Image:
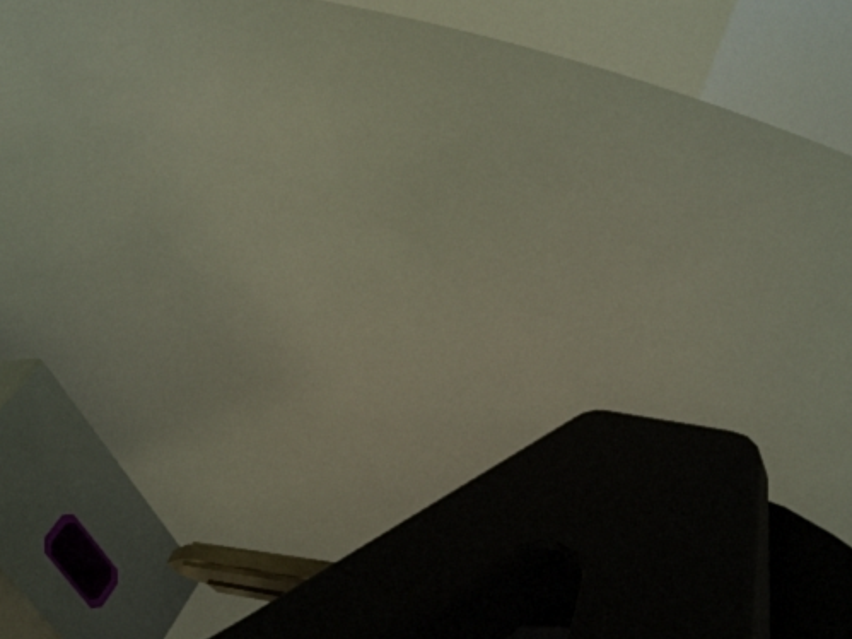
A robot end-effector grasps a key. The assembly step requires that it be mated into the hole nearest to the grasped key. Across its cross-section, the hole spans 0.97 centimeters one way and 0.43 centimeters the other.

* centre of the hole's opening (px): x=82, y=561
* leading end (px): x=177, y=562
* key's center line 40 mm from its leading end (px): x=504, y=616
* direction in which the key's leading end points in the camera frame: [-0.85, 0.05, 0.52]

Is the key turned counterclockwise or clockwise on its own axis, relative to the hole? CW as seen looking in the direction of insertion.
counterclockwise

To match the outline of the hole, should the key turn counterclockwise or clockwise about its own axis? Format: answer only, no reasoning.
clockwise

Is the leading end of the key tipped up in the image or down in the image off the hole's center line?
up

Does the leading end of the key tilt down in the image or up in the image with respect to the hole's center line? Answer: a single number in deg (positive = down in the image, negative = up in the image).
-4.2

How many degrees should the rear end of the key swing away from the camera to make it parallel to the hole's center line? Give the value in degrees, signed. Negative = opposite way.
1.1

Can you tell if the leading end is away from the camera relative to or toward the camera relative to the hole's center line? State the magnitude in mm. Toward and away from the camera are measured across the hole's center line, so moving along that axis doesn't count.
away, 0.1 mm
